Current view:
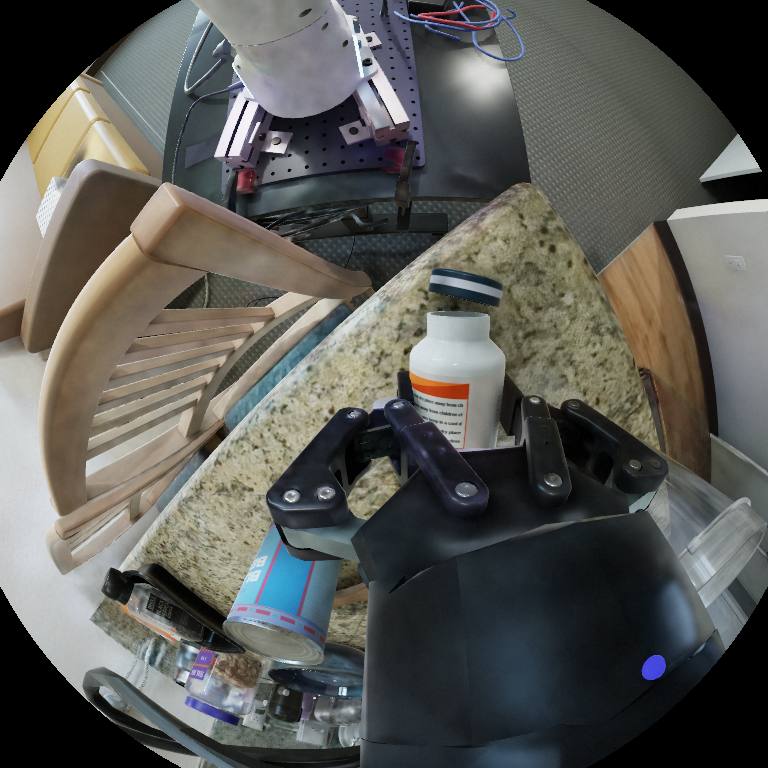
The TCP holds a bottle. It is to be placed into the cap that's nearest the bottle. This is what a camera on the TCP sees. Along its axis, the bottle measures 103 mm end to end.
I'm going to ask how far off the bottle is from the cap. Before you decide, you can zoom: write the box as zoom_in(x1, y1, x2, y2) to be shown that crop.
zoom_in(320, 250, 540, 470)
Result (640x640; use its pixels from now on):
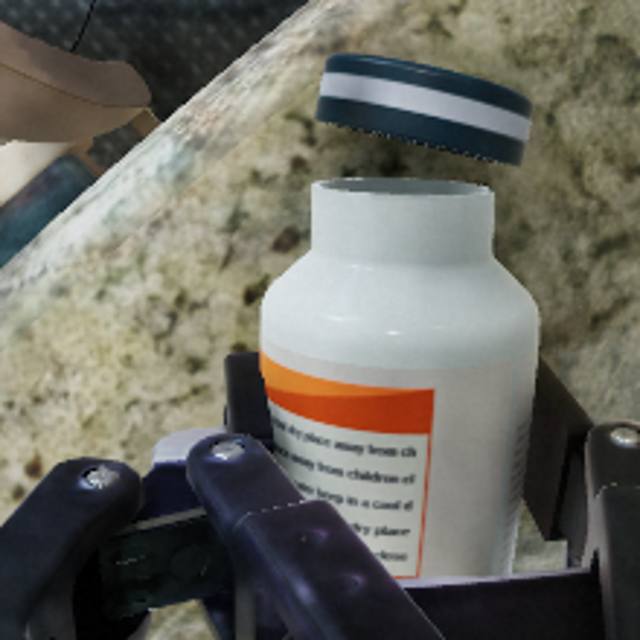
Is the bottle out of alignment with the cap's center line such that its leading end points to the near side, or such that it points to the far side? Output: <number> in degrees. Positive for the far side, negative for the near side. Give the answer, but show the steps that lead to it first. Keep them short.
If it were straight, the bottle would be seen about 92° from end-on
It's seen about 95° from end-on
Its tail end leans 95 - 92 = 3° to the far side, so its leading end points to the near side
Answer: -3
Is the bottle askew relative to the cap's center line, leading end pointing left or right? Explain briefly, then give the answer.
Leading end at (403, 186)
50 mm back along its center line: (393, 455)
If it were straight, that would be at (340, 453)
The difference has a component of 52.6 px right
At about 5.33 px/mm, that's 52.6 / 5.33 = 9.9 mm
Its tail end leans asin(9.9 / 50) = 11° that way, so its leading end points left
Answer: Left
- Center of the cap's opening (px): (418, 143)
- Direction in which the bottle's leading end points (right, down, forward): [-0.03, -0.95, -0.32]
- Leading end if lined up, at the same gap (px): (409, 184)
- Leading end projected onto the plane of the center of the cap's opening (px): (412, 141)
